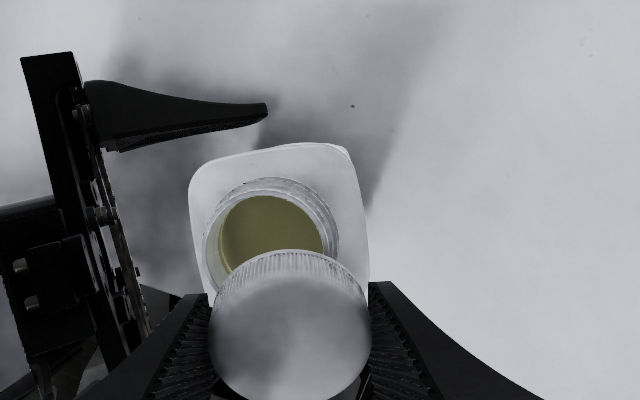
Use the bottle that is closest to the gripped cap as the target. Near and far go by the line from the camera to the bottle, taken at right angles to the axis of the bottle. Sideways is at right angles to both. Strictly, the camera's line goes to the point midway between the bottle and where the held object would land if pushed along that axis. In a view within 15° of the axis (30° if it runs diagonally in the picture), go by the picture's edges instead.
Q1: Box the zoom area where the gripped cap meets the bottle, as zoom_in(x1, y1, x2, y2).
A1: zoom_in(120, 80, 440, 400)
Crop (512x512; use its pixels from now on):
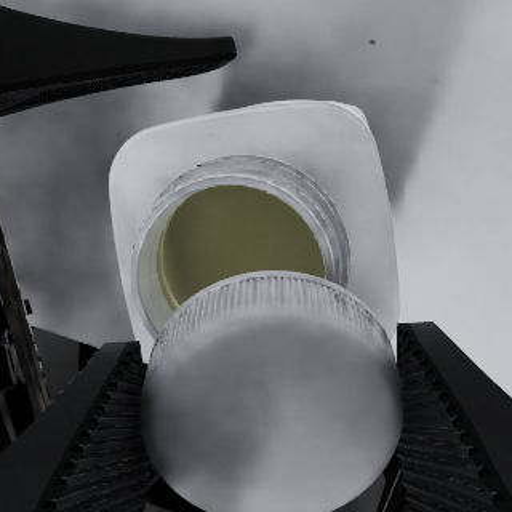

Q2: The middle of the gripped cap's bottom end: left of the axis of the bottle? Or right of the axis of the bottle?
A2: right

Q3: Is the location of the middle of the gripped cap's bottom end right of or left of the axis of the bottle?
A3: right

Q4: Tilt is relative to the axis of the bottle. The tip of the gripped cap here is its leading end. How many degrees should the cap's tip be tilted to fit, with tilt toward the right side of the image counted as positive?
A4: 13°

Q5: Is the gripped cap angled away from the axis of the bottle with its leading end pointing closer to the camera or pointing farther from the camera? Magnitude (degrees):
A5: 10° closer

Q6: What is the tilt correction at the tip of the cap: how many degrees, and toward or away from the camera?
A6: 10° away from the camera

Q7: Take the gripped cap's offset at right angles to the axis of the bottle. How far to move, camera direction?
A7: 9 mm toward the camera.

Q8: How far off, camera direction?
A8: 9 mm too far from the camera.

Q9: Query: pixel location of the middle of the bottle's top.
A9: [231, 278]

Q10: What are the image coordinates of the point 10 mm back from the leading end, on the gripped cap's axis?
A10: [273, 420]

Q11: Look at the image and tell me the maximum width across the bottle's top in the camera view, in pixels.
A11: 208

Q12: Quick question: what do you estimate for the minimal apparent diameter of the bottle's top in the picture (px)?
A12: 200

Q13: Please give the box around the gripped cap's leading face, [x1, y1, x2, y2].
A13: [148, 270, 395, 478]

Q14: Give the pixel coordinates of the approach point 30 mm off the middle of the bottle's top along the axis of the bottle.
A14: [192, 330]

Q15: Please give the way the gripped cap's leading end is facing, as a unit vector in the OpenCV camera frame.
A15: [-0.07, -0.36, 0.93]

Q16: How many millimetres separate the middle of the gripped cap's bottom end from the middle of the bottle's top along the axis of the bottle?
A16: 9 mm

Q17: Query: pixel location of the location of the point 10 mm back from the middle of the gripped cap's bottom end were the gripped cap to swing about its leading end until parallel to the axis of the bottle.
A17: [265, 405]

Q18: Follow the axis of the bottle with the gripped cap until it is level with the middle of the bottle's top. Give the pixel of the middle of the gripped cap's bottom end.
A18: [279, 362]
